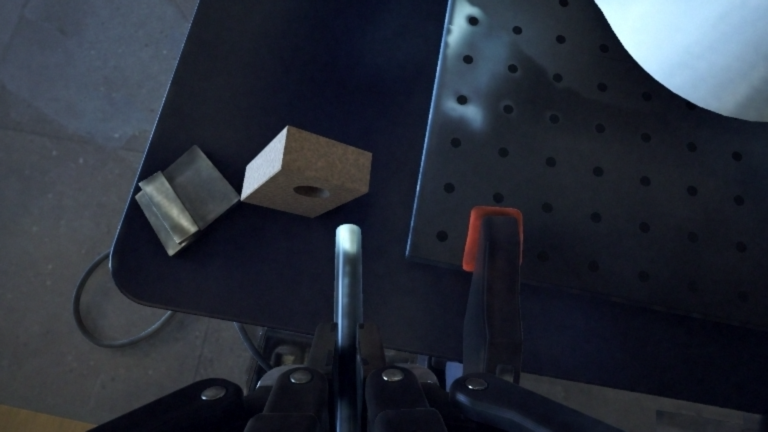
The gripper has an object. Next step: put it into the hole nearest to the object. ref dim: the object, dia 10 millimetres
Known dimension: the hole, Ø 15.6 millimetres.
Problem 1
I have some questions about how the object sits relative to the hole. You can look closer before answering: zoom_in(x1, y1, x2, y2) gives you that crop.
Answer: zoom_in(250, 130, 480, 360)
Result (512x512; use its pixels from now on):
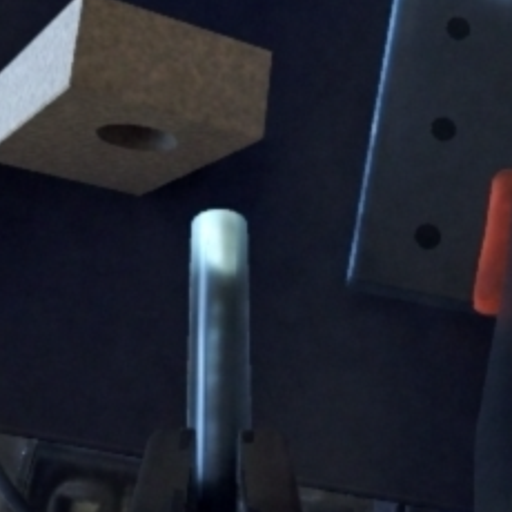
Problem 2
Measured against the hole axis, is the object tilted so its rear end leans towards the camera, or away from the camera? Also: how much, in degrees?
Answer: towards, 22°
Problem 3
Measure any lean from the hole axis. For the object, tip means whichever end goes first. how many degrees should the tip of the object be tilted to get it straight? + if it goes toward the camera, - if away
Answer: +22°
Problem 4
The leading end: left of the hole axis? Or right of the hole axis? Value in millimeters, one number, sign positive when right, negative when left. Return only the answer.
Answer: +17.0
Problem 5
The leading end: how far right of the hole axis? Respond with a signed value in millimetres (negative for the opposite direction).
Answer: +17.0
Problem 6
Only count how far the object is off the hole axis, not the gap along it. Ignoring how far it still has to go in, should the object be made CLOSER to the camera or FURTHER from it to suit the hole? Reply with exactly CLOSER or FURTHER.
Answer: FURTHER
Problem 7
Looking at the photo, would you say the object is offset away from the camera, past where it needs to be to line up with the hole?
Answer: No
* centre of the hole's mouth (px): (136, 138)
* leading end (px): (219, 223)
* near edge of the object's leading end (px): (221, 207)
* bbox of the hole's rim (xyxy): [95, 123, 177, 151]
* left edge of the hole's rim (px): (95, 132)
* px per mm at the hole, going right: 5.3
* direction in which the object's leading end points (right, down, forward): [-0.04, -0.80, 0.59]
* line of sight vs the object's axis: 55°
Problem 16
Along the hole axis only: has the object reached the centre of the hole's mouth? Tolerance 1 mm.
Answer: no
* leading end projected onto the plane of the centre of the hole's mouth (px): (229, 134)
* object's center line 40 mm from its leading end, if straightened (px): (193, 452)
